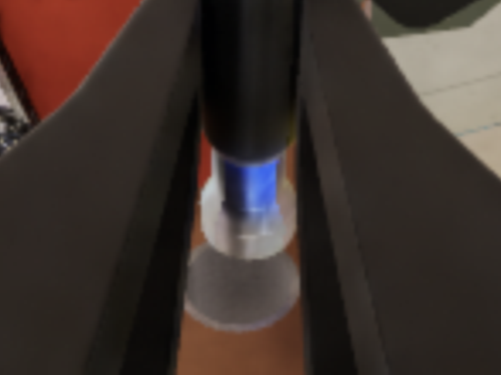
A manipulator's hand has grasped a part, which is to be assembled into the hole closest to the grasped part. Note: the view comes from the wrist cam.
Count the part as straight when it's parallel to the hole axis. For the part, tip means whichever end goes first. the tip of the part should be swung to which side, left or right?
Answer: right
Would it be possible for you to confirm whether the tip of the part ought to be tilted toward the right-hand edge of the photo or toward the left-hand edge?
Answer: It ought to be tilted toward the right-hand edge.
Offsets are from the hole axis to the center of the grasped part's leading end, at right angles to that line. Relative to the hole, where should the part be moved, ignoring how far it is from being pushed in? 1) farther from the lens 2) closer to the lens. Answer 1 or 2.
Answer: 1
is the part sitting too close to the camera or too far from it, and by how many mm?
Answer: too close to the camera, 6.0 mm
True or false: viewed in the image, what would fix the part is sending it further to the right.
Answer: False
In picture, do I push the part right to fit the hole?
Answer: No
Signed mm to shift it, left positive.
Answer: 2.4 mm
